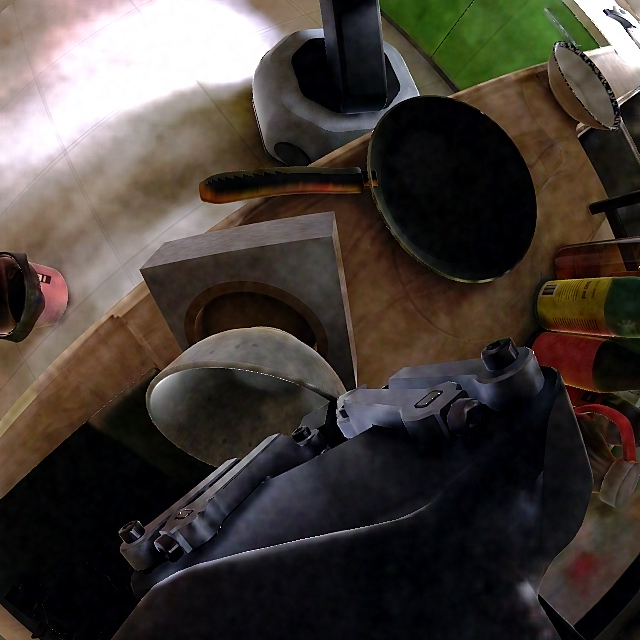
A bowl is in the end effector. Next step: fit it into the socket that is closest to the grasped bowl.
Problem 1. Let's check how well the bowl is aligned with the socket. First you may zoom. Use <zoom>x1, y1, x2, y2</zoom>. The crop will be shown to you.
<zoom>130, 180, 450, 500</zoom>
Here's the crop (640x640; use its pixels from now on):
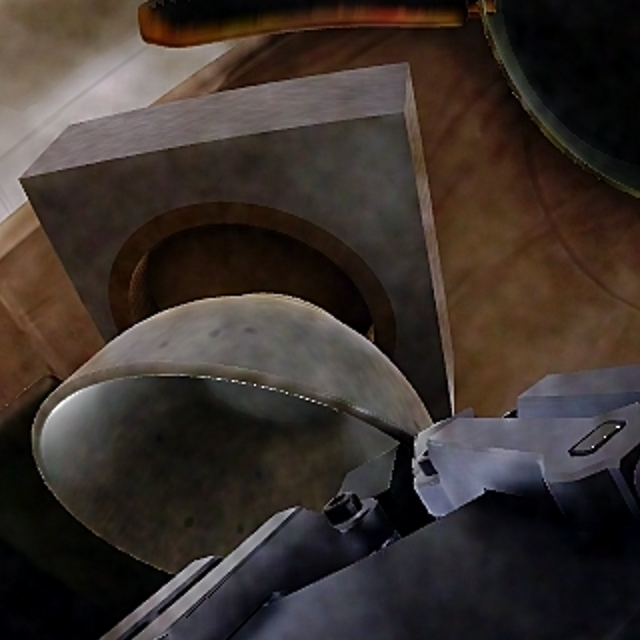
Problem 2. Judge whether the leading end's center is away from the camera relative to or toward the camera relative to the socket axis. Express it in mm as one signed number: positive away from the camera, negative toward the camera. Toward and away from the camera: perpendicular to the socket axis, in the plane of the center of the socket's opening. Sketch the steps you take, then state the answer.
Leading end at [277, 353], socket at [247, 328]
Gap along the axis ≈ 22.9 mm
Pushed straight in, it lands at [289, 304]
Its miss has a component of 34.8 px toward the camera
Scale that way ≈ 2.12 px/mm
Offset = 34.8 / 2.12 = 16.4 mm
So: -16.4
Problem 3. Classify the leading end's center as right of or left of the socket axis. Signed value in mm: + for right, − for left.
11.6
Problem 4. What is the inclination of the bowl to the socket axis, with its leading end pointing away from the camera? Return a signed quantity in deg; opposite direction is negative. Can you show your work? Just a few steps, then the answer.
Leading end at [277, 353]
50 mm back along its center line: [245, 493]
If it were straight, that would be at [244, 490]
The difference has a component of 2.6 px away from the camera
At about 1.95 px/mm, that's 2.6 / 1.95 = 1.3 mm
Its tail end leans asin(1.3 / 50) = 1° that way, so its leading end points toward the camera
So: -1
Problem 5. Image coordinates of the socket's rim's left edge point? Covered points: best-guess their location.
[128, 292]
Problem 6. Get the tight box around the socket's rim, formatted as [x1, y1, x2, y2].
[129, 223, 372, 409]
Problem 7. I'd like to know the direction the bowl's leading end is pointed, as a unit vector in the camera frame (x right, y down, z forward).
[0.06, -0.65, 0.76]
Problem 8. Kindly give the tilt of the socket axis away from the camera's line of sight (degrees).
46°
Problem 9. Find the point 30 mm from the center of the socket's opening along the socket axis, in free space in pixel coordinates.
[227, 392]
